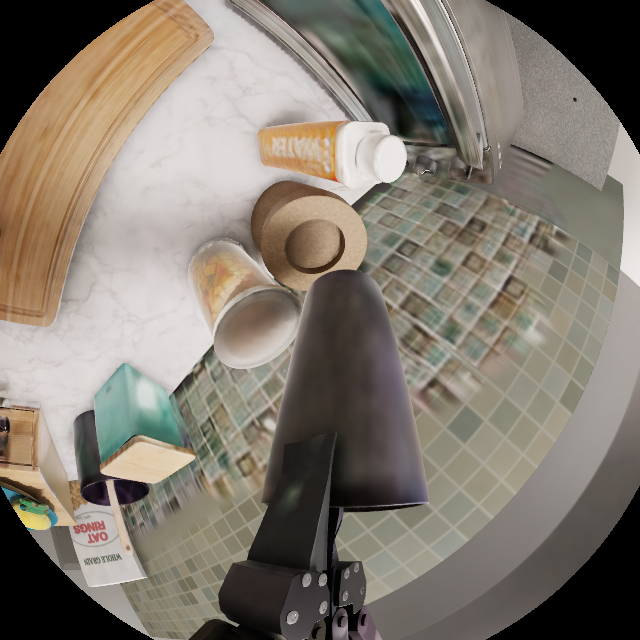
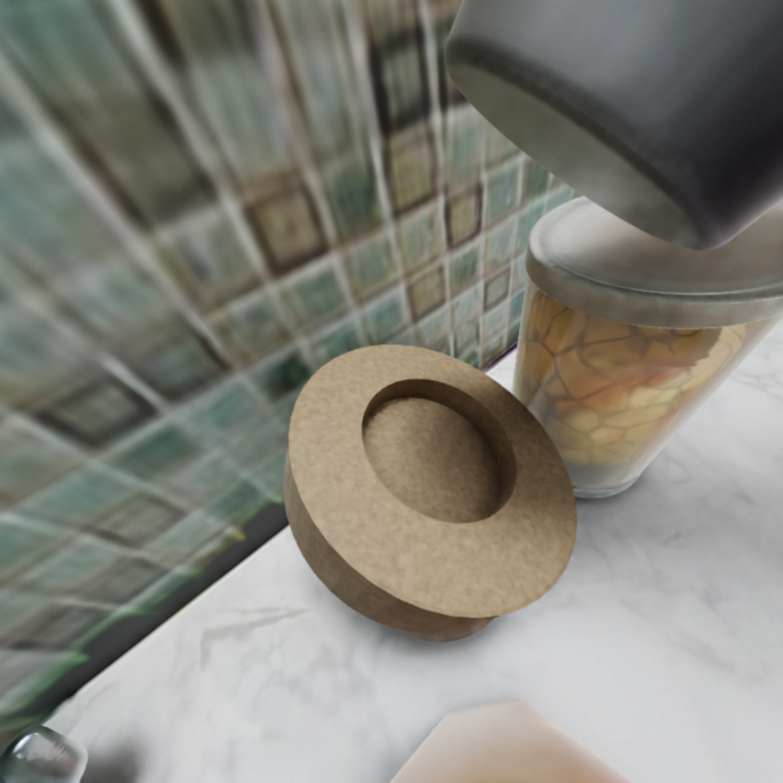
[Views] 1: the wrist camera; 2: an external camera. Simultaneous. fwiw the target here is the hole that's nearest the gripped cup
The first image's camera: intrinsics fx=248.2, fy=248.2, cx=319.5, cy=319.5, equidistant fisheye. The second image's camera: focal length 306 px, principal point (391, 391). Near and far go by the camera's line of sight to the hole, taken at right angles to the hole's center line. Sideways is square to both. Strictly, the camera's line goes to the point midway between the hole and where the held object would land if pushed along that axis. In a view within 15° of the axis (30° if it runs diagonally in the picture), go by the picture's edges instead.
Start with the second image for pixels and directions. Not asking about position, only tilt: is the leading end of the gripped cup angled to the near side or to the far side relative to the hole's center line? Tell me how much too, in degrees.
near side, 8°
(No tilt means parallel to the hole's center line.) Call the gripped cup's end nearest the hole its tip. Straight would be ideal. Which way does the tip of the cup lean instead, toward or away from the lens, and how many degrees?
Toward the lens, 8°
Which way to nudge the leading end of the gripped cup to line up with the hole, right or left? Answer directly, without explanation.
right
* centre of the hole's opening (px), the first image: (315, 247)
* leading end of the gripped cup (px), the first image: (343, 300)
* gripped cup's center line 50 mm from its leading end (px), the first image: (344, 342)
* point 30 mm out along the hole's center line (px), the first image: (318, 259)
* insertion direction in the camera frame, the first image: [-0.14, -0.68, 0.72]
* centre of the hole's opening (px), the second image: (442, 438)
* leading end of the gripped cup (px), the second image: (568, 164)
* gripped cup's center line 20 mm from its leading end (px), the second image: (654, 48)
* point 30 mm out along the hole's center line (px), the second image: (473, 394)
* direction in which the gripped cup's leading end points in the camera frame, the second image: [-0.47, 0.65, 0.60]
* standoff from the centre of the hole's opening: 101.6 mm
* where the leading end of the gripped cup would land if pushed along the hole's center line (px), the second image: (414, 428)
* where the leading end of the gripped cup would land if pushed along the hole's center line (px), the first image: (325, 250)
